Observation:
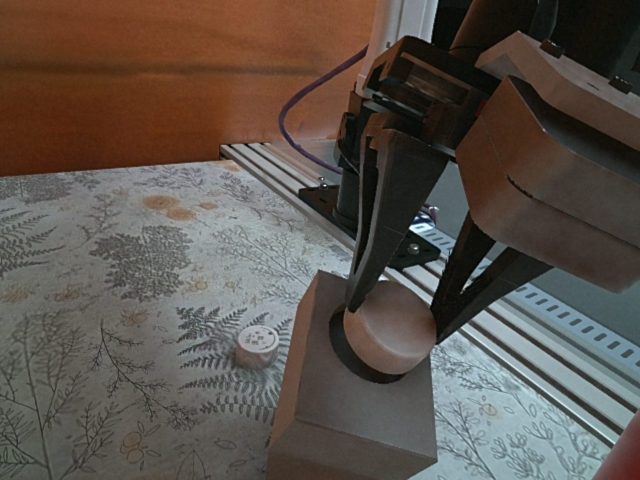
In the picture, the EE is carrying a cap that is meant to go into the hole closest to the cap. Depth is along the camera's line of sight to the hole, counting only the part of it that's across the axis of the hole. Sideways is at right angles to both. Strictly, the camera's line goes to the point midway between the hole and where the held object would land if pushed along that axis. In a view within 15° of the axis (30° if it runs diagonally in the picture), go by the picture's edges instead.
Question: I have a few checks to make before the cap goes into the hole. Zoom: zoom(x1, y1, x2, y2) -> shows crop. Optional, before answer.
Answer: zoom(270, 250, 430, 410)
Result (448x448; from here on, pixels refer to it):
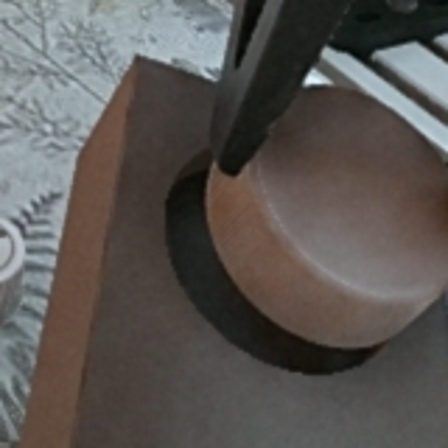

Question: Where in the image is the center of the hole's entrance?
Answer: [285, 249]

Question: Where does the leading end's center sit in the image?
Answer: [317, 229]

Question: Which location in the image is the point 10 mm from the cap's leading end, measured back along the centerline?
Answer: [348, 199]

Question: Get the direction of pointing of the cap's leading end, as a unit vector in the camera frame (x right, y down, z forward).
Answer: [-0.37, 0.61, 0.70]

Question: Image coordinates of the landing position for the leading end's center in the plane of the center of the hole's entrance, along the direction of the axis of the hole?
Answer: [305, 243]

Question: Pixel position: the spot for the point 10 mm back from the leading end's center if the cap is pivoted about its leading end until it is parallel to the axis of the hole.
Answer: [346, 196]

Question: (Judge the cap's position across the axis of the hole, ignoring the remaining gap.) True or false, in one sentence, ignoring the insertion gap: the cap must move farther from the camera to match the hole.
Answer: False, it must not move farther from the camera.

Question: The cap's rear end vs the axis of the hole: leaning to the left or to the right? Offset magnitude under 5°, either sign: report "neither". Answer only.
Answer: neither

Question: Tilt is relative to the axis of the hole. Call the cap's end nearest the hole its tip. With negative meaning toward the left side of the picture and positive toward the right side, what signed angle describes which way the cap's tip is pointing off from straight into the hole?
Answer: -3°
